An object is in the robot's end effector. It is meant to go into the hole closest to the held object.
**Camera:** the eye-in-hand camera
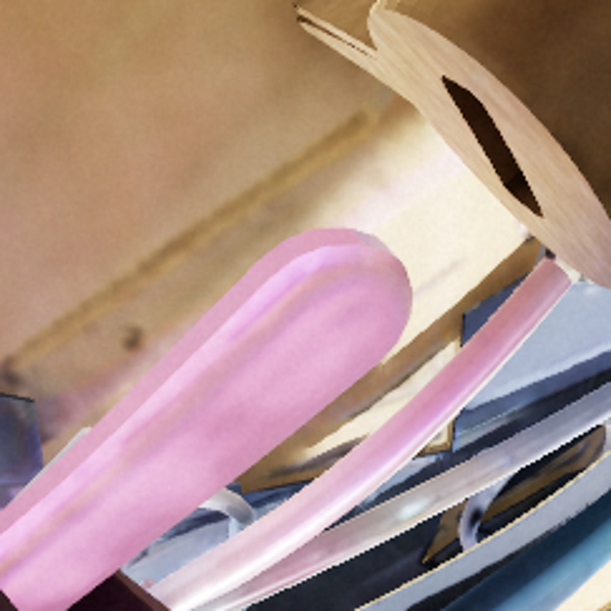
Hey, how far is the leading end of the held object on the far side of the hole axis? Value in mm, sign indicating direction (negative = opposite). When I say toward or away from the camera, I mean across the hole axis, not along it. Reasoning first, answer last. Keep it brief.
Leading end at [396, 254], hole at [496, 151]
Gap along the axis ≈ 9.4 mm
Pushed straight in, it lands at [508, 147]
Its miss has a component of 10.8 px towards the camera
Scale that way ≈ 3.71 px/mm
Offset = 10.8 / 3.71 = 2.9 mm
Answer: -2.9
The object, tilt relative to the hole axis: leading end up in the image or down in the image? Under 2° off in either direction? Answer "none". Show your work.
Leading end at [396, 254]
30 mm back along its center line: [55, 550]
If it were straight, that would be at [57, 555]
The difference has a component of 5.0 px up in the image
At about 14.26 px/mm, that's 5.0 / 14.26 = 0.4 mm
Its tail end leans asin(0.4 / 30) = 1° that way, so its leading end points down in the image
Answer: none
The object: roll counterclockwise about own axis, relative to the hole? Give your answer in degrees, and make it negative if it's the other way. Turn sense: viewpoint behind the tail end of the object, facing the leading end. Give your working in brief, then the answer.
Across its leading end, its midline runs from [384, 241] to [410, 268]
Matched to the hole, that would run from [383, 240] to [410, 269]
So it's rolled about 2° counterclockwise
Answer: 2
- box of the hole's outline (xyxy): [441, 75, 544, 218]
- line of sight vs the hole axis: 77°
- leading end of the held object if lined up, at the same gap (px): [391, 251]
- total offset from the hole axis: 2.9 mm
